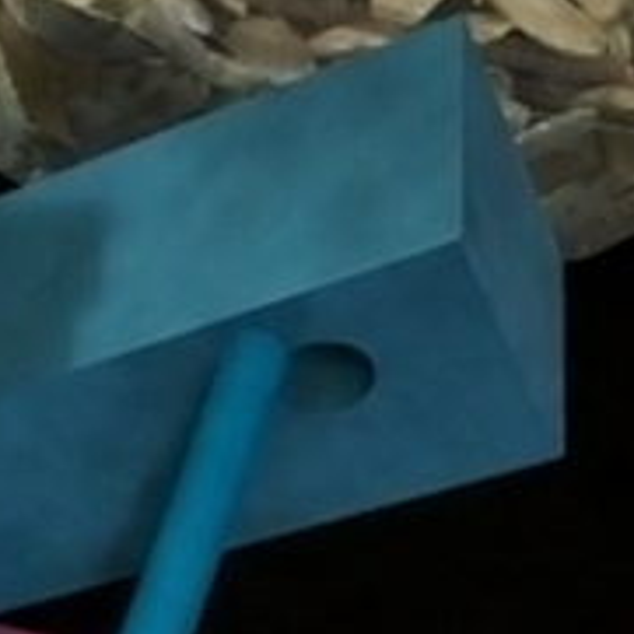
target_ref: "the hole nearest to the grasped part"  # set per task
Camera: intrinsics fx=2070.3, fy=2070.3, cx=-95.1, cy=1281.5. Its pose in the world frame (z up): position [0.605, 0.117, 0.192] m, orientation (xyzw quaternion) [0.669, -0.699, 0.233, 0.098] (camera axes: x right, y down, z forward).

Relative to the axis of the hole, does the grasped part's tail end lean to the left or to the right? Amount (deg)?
Left, 14°
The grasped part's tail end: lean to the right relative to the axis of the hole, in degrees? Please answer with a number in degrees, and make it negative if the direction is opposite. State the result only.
-14
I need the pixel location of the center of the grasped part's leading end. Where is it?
(260, 351)
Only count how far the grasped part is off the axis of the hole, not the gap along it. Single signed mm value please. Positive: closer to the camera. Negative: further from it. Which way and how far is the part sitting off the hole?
8.8
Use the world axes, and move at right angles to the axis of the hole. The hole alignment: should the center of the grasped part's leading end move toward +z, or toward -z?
-z
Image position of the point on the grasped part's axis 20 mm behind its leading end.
(209, 490)
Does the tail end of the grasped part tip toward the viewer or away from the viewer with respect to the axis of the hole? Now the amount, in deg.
Toward, 6°
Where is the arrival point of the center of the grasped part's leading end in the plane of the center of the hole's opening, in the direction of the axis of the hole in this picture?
(261, 327)
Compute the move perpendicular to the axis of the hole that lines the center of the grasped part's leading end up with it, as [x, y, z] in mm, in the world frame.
[-1.9, -10.6, -3.1]
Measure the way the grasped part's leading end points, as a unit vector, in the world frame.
[0.90, -0.43, 0.06]
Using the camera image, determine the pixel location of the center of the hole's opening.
(321, 378)
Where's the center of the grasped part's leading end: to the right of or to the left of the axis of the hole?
Left
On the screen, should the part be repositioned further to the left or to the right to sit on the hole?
It should be repositioned further to the right.
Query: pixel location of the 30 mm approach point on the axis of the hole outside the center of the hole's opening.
(315, 607)
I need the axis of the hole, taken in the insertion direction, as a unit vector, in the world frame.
[0.98, -0.18, 0.00]
